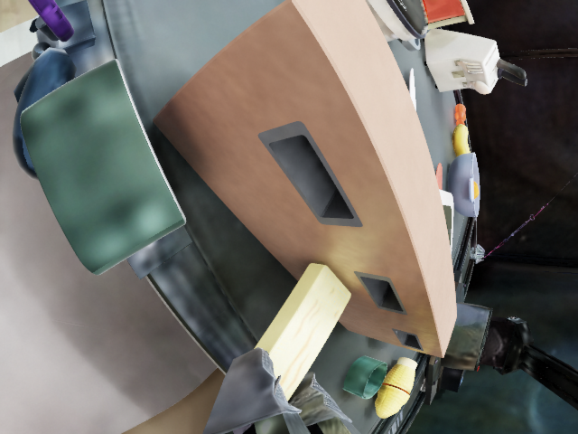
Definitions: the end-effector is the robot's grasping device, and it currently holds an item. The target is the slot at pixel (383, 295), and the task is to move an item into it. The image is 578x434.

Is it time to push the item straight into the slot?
Not yet. Twist the item 6° clockwise, as seen from its back end. Shift the item 23.9 mm to the right and 3.4 mm nearer to the camera. Then slide it straight in.

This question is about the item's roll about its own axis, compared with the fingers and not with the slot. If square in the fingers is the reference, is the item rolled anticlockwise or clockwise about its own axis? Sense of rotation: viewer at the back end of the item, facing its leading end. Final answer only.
anticlockwise
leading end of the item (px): [332, 278]
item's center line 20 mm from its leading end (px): [310, 316]
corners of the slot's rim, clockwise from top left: [359, 275], [388, 281], [403, 311], [379, 306]
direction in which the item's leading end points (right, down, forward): [0.53, -0.73, 0.43]
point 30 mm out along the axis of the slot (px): [353, 358]
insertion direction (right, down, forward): [0.50, -0.75, 0.44]
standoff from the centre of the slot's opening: 1.5 mm
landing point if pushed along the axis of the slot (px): [333, 275]
